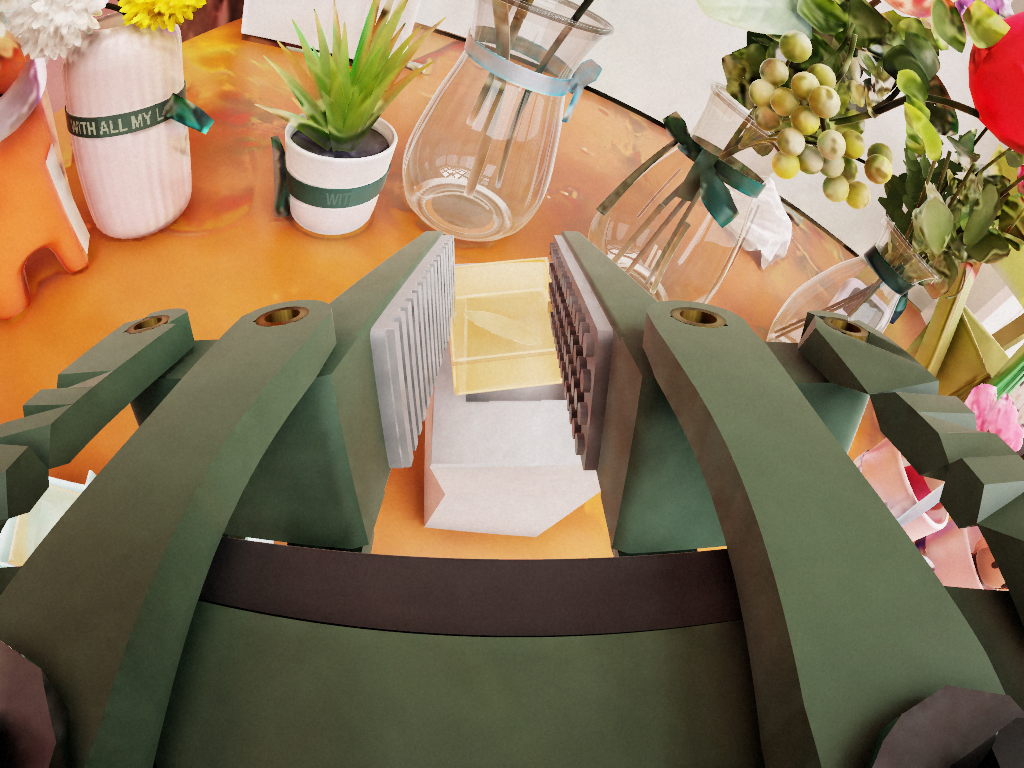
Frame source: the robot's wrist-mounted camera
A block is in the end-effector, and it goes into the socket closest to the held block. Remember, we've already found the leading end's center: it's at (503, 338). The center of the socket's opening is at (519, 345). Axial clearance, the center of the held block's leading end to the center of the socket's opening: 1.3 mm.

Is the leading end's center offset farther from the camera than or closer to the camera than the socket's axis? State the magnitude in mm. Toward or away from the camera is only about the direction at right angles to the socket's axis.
farther, 1.4 mm
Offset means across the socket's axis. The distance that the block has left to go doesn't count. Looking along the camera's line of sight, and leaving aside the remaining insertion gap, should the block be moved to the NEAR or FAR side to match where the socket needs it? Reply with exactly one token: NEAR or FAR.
NEAR
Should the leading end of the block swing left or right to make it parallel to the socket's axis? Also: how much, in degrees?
0°
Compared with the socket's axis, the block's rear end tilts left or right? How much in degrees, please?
0°
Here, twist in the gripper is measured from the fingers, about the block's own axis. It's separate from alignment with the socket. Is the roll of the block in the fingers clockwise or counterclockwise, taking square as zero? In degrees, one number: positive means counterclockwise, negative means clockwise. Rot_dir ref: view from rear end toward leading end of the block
8
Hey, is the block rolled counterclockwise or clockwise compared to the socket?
counterclockwise
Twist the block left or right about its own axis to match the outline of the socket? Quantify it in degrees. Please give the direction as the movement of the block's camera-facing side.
left, 6°
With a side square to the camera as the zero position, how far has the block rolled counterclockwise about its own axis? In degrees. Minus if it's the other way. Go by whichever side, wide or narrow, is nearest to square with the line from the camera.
6
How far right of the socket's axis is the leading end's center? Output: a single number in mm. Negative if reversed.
-4.5
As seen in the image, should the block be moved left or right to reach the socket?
Right
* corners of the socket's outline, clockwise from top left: (465, 298), (570, 296), (580, 399), (462, 401)
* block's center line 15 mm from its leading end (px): (503, 306)
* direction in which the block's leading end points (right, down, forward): [0.00, 0.45, 0.89]
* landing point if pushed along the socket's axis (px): (503, 341)
